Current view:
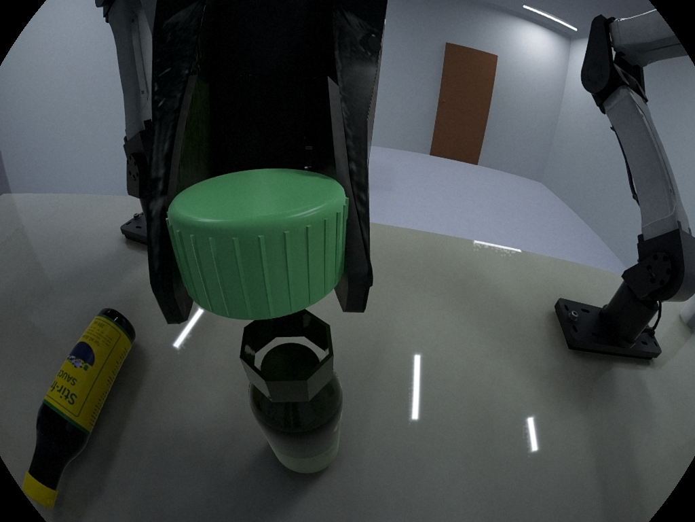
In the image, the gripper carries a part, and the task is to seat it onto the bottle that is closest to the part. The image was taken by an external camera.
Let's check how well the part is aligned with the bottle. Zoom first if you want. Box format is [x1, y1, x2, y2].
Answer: [170, 170, 480, 480]
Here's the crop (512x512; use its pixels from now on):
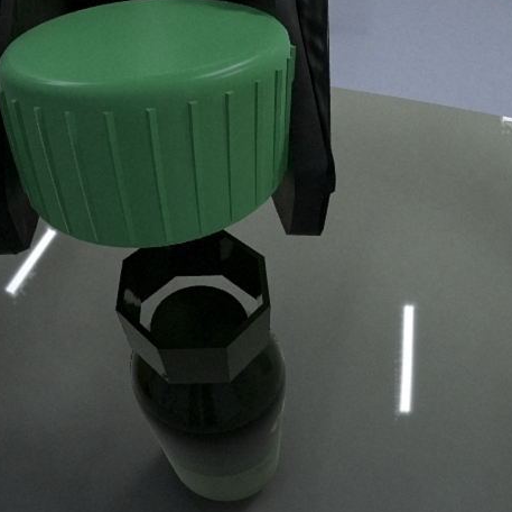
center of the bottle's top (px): [191, 283]
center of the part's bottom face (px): [154, 156]
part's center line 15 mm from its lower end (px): [143, 51]
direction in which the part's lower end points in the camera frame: [-0.05, 0.85, 0.53]
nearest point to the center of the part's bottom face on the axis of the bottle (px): [173, 140]
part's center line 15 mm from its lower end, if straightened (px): [142, 55]
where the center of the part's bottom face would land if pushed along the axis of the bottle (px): [179, 299]
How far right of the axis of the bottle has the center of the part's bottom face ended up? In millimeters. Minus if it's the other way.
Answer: -3
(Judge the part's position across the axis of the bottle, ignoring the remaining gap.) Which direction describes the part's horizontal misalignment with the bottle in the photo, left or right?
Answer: Left
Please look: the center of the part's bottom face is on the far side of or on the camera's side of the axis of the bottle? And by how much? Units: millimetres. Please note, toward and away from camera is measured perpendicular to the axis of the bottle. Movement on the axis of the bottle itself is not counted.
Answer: camera's side, 3 mm
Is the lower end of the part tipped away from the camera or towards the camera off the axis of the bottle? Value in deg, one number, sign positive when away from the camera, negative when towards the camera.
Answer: -4
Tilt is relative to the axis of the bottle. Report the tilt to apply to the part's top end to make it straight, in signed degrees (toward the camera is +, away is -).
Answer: +4°
